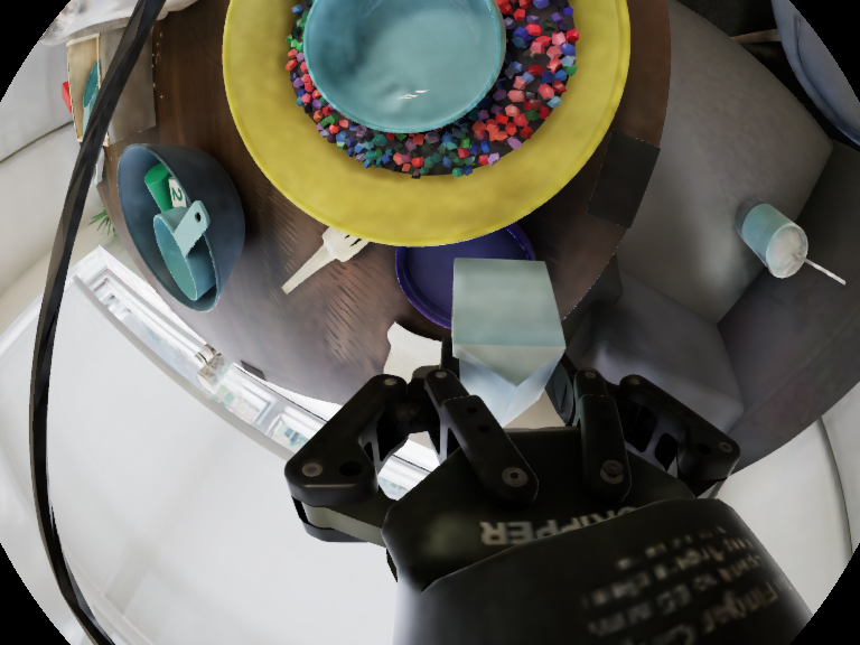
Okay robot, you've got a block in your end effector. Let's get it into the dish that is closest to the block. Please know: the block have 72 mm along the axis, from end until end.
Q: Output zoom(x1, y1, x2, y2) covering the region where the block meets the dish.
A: zoom(300, 110, 720, 530)
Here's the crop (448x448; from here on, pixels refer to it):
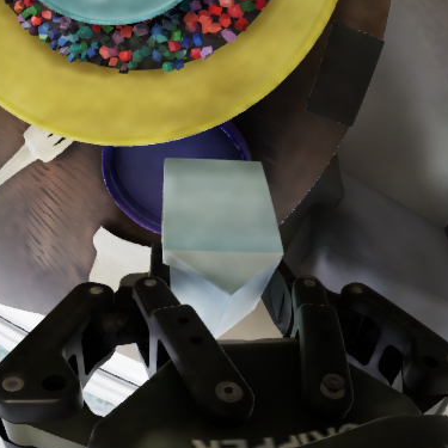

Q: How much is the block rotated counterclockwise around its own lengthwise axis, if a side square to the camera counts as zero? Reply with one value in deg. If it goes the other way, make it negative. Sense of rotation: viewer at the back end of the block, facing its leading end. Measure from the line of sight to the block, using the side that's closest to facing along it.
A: -10

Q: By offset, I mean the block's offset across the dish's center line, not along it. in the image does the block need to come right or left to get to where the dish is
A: left

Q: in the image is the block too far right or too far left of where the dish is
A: too far right

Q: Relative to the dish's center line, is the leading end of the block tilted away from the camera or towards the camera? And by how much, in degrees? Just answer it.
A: towards, 6 deg

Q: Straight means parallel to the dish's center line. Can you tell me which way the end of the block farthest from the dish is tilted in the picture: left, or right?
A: Right

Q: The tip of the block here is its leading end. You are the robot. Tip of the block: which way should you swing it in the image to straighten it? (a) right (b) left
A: a

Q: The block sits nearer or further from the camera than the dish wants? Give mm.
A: Nearer, 11 mm.

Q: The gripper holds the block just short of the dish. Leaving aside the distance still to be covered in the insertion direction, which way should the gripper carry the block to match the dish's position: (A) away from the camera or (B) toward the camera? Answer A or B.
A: A

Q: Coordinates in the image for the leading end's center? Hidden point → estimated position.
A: [207, 194]

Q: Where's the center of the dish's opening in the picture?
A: [172, 179]

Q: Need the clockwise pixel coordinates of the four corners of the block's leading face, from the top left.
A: [163, 155], [261, 160], [242, 225], [161, 222]

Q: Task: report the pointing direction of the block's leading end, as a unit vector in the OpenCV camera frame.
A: [0.07, -0.78, 0.62]

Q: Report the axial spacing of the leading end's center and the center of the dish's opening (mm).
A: 14 mm

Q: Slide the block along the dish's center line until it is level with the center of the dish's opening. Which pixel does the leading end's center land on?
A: [212, 180]
